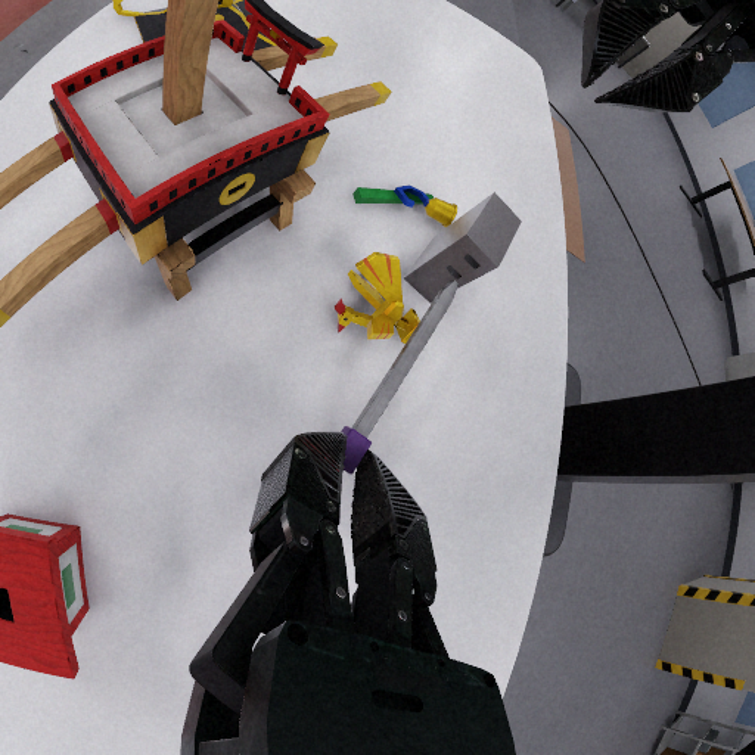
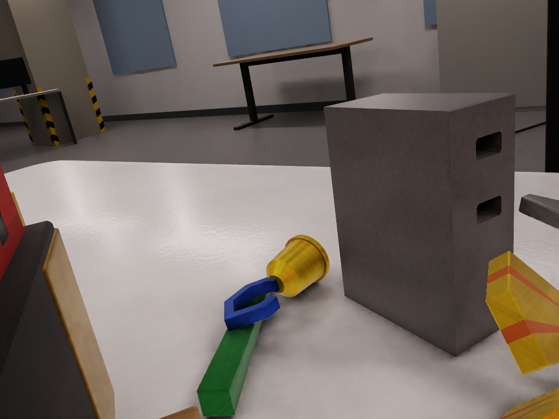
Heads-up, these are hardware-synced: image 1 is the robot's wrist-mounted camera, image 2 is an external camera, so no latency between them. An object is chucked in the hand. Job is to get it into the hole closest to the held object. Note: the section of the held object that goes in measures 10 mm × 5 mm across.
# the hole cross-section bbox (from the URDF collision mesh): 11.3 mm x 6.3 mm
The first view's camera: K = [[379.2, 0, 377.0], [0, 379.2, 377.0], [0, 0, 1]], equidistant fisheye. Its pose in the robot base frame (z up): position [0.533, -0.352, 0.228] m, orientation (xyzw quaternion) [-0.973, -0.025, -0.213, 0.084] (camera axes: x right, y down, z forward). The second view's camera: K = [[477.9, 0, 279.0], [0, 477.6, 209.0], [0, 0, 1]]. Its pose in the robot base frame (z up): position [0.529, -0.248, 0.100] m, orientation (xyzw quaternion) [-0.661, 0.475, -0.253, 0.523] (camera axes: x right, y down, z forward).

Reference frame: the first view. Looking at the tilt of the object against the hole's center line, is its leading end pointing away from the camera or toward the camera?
Toward

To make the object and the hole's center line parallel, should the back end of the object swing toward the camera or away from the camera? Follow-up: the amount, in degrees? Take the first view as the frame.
8° toward

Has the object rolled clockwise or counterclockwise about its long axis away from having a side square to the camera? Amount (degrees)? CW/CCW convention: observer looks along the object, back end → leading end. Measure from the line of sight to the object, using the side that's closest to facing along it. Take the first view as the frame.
Hard to tell from this view: somewhere between 37° clockwise and 1° clockwise. I'd look again from closer, or from another side.

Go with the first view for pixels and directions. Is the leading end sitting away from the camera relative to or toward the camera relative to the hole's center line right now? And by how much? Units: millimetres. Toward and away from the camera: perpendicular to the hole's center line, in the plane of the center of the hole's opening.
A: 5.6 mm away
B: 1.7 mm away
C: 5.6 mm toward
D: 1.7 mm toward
D

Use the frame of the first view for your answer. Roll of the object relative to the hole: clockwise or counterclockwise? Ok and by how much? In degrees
6° clockwise

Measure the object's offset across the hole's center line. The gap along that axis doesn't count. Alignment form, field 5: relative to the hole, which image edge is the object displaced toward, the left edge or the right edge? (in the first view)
Right edge

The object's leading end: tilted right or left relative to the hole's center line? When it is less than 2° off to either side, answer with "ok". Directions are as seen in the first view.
ok

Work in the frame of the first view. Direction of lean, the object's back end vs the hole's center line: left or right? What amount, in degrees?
0°
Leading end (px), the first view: (454, 282)
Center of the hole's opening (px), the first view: (453, 272)
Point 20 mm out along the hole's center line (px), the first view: (441, 292)
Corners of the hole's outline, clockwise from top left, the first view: (444, 268), (450, 264), (462, 276), (456, 279)
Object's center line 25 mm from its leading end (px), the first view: (436, 310)
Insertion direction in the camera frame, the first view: [0.51, -0.78, 0.37]
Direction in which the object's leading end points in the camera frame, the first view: [0.53, -0.82, 0.23]
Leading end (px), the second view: (522, 202)
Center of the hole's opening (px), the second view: (489, 209)
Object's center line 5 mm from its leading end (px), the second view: (540, 207)
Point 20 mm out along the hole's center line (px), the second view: (557, 225)
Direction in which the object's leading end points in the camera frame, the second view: [-0.57, -0.31, 0.76]
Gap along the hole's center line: 8.2 mm
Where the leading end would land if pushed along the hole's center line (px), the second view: (496, 197)
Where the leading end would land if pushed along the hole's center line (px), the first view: (459, 274)

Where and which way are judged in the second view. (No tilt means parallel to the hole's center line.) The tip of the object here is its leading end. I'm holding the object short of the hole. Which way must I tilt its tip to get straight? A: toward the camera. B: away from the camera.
B
